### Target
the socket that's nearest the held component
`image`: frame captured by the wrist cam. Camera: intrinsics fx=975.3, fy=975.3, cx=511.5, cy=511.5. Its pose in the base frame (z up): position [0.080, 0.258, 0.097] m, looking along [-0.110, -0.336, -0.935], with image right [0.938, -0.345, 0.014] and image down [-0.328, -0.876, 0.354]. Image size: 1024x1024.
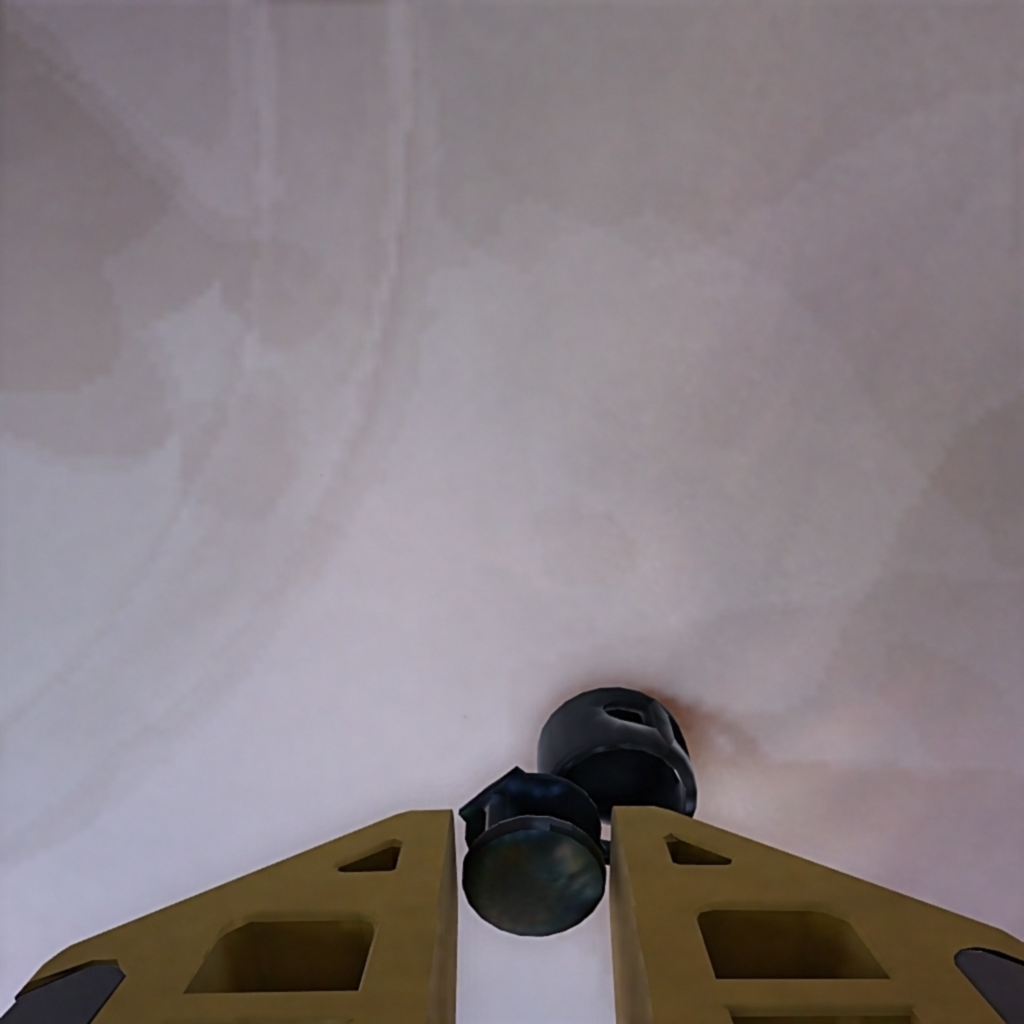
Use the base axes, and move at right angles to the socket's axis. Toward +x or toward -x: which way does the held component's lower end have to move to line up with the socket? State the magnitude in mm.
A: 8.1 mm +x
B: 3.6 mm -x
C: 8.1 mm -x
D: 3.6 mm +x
A
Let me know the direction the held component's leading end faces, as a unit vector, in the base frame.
[0.03, 0.02, -1.00]
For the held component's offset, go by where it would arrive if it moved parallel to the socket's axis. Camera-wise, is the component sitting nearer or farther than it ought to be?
nearer
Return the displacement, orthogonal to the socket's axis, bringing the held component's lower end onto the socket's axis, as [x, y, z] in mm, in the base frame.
[8.1, -4.5, 0.0]
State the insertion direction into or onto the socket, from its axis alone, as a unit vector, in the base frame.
[0.00, 0.00, -1.00]
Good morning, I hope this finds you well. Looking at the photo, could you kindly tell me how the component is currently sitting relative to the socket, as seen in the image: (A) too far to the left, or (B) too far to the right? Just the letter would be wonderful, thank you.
A
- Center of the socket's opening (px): x=619, y=805
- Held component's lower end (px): x=532, y=826
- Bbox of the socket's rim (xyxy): [555, 750, 684, 857]
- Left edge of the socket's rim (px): x=554, y=812
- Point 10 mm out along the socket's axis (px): x=632, y=873
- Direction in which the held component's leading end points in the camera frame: [0.00, -0.38, 0.93]
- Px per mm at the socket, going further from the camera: 8.1
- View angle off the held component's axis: 40°
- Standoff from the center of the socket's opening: 5.0 mm
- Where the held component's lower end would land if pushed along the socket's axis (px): x=531, y=794
